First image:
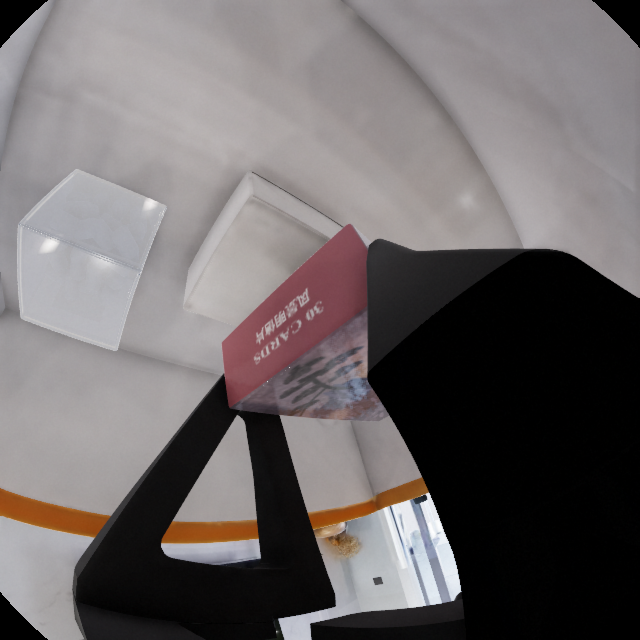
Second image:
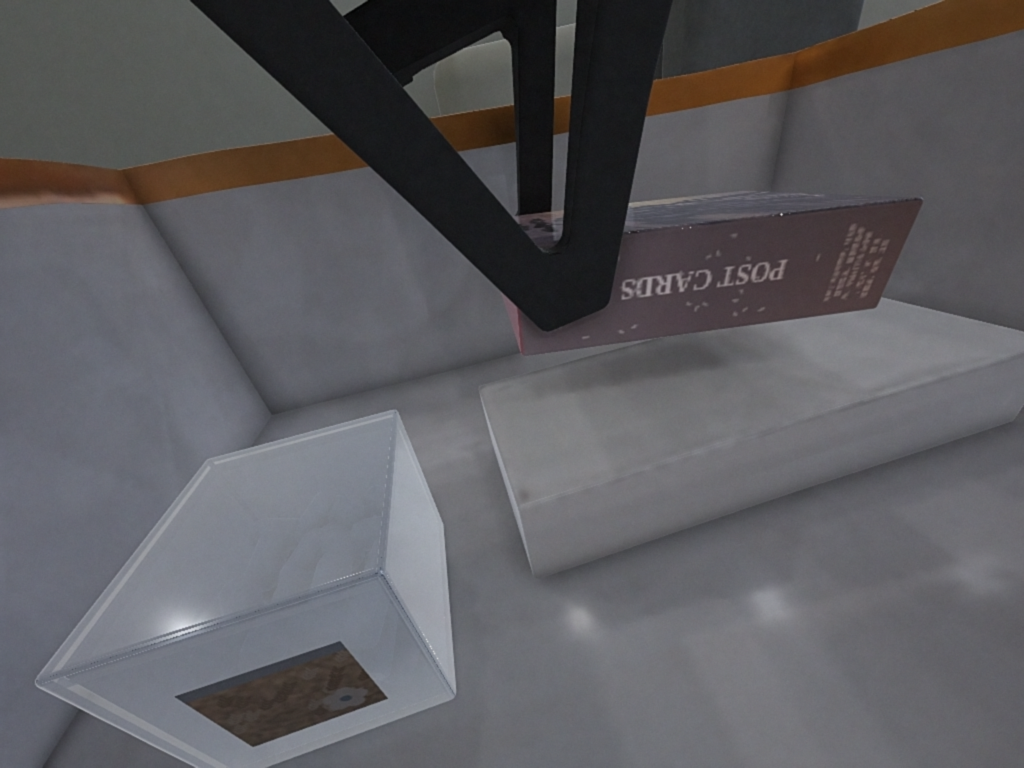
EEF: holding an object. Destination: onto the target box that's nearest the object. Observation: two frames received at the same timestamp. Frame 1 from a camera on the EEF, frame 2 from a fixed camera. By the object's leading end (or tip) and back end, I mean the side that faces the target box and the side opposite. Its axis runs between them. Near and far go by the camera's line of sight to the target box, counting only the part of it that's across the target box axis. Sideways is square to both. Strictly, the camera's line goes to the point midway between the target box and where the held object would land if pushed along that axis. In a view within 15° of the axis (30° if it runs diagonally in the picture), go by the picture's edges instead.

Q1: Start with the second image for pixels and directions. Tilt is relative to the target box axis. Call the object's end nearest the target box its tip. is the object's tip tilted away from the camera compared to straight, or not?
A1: no
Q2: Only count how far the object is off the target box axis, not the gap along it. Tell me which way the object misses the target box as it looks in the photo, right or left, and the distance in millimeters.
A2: Left, 22.5 millimeters
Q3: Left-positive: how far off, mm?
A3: 22.5 mm
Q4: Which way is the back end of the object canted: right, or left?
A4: It's canted right.
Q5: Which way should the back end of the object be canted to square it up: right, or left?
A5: It should be canted left.
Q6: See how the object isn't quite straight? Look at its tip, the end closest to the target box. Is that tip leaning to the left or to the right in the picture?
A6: Left
